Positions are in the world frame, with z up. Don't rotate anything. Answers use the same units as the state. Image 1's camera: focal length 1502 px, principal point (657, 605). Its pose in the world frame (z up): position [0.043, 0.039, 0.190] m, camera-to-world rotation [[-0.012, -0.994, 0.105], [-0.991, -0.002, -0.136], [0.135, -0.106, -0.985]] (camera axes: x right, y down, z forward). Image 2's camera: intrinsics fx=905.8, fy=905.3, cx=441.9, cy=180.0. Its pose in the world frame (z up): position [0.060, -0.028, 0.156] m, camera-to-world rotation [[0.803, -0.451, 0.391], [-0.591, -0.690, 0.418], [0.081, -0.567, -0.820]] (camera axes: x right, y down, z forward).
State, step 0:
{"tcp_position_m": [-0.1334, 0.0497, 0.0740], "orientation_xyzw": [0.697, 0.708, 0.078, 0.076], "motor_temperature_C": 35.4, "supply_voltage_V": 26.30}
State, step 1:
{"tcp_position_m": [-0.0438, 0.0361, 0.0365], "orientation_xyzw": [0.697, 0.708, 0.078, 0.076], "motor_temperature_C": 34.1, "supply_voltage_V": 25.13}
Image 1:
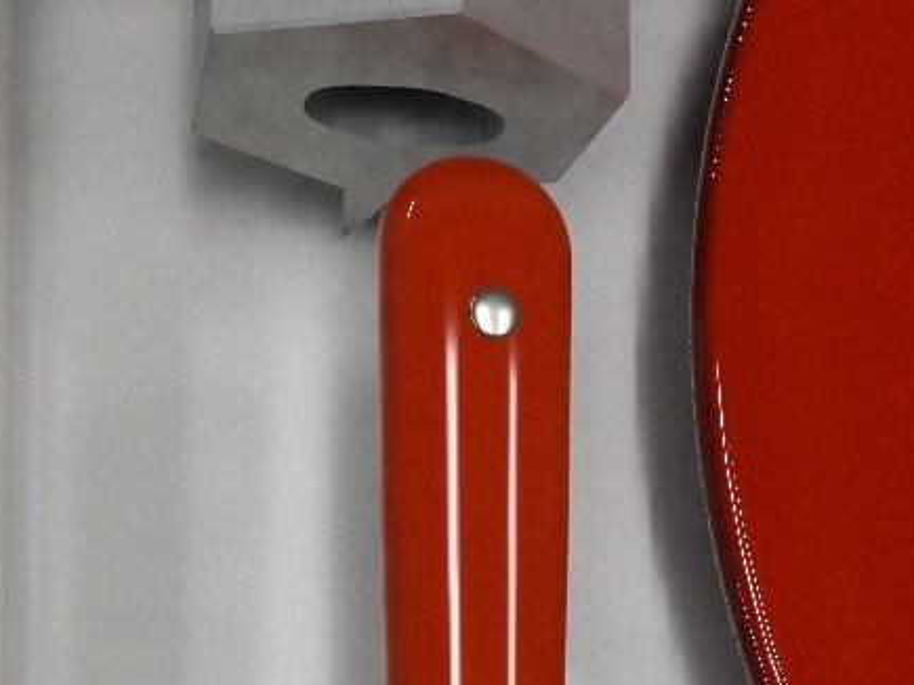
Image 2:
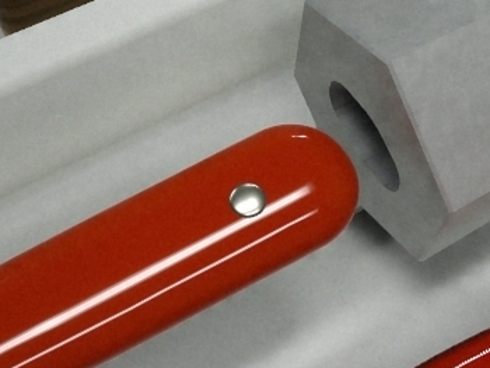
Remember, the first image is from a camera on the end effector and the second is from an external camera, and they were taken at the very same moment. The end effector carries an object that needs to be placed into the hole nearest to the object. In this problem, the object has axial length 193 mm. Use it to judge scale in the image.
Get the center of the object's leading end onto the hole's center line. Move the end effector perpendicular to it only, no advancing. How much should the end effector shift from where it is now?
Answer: [0.0000, 0.0069, -0.0075]

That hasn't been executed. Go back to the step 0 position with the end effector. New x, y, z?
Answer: [-0.1334, 0.0497, 0.0740]
